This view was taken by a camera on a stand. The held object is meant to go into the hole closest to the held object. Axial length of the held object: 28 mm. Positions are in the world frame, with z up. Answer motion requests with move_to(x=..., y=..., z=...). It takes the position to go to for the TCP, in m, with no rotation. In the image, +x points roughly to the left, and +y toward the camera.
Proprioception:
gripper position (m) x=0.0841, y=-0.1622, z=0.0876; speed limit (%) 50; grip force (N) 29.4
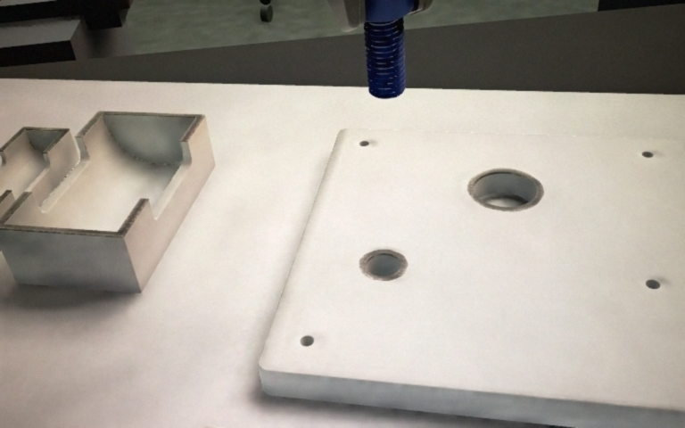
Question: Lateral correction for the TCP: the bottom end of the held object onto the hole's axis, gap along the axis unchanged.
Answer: move_to(x=0.0867, y=-0.1660, z=0.0876)
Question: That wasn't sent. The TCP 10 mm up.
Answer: move_to(x=0.0841, y=-0.1622, z=0.0976)
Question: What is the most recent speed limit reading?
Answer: 50%
